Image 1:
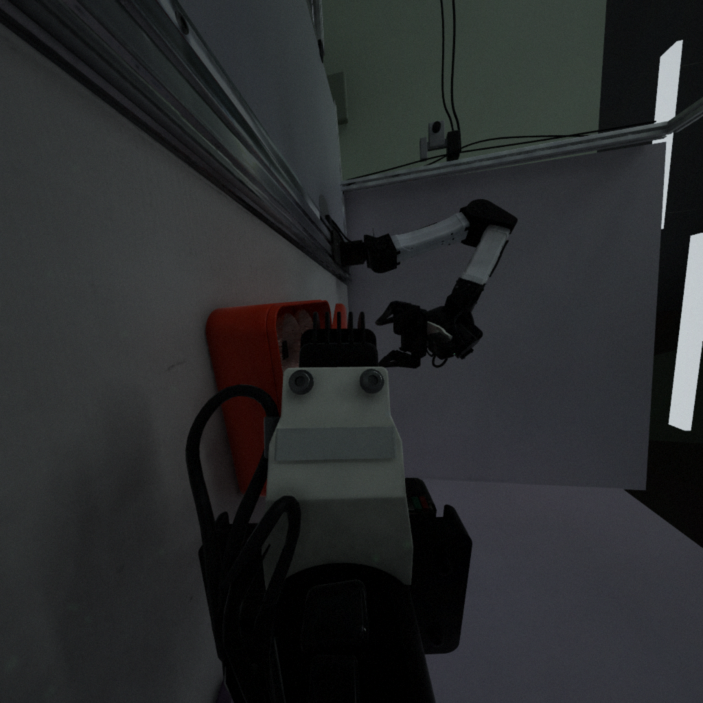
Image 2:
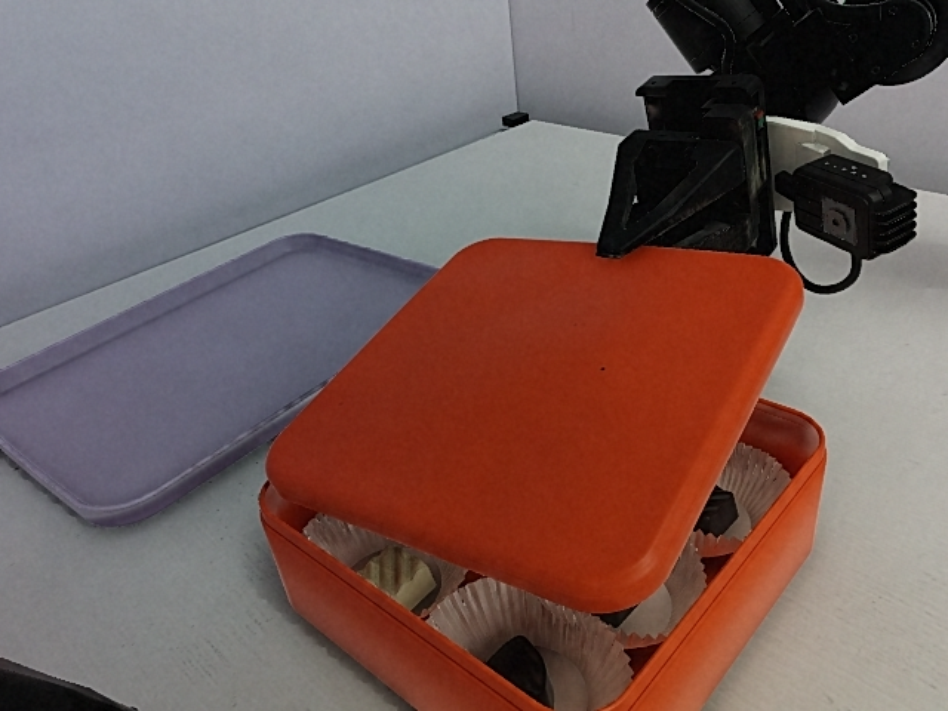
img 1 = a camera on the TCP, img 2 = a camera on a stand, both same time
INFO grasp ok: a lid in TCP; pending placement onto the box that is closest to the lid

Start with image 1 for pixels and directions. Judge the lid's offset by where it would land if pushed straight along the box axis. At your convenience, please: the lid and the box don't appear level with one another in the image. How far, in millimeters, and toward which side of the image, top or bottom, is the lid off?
Toward the bottom, 21 mm

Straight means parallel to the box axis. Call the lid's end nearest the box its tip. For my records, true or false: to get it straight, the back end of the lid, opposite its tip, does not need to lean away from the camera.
True

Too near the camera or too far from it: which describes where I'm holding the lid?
Too near the camera.

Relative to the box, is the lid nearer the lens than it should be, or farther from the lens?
Nearer

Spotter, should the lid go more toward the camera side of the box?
No
